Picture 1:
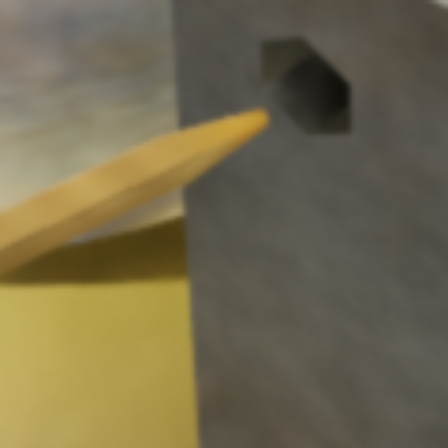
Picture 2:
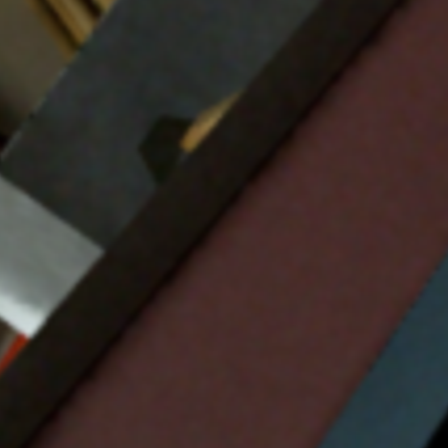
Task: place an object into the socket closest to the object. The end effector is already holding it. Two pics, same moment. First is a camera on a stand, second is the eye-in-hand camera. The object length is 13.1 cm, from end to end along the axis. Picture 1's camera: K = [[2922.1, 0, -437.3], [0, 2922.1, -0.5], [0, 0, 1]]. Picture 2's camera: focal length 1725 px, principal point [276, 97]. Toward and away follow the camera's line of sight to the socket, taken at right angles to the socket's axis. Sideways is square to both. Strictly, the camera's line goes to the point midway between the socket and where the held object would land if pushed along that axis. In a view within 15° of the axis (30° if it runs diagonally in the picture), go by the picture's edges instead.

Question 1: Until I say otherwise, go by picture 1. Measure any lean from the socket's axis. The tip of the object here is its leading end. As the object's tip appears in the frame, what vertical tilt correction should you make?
Tip tilted up
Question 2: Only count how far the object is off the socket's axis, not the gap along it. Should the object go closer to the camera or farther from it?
Farther
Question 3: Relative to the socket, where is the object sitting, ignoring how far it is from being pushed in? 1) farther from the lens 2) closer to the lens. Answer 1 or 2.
2
